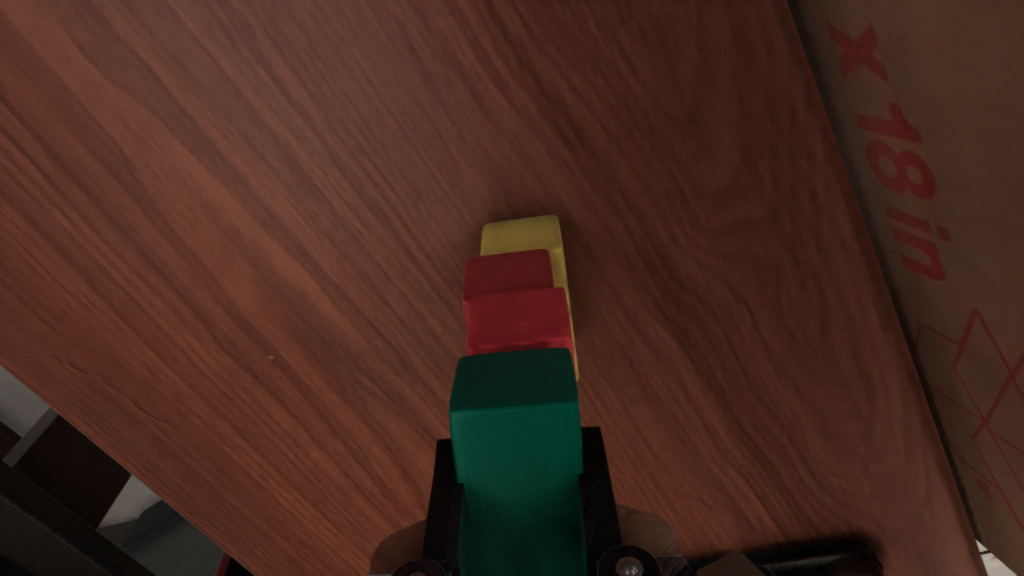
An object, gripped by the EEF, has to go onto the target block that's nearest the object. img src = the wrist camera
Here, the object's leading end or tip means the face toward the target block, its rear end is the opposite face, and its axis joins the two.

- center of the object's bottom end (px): [523, 449]
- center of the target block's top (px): [529, 429]
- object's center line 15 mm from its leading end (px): [524, 483]
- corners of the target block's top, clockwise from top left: [462, 349], [574, 338], [587, 498], [491, 506]
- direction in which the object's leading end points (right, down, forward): [0.00, -0.34, 0.94]
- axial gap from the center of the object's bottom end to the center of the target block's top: 0.0102 m
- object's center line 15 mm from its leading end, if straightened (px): [524, 491]
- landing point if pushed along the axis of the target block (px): [522, 423]
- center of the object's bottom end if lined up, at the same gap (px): [530, 454]

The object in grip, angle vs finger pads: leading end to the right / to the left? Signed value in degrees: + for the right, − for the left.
0

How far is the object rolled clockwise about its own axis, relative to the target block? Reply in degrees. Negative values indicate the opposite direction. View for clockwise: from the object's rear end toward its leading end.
+1

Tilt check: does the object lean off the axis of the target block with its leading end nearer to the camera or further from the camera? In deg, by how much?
10 degrees further

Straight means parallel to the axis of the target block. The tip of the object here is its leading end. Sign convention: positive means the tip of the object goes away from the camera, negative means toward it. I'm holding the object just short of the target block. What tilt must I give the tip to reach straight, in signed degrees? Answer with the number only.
-10

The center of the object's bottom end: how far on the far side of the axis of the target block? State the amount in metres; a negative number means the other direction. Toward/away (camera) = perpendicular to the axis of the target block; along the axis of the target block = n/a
-0.0020

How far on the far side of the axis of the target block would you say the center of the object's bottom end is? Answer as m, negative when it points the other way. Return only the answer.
-0.0020
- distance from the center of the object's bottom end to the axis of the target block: 0.0027 m
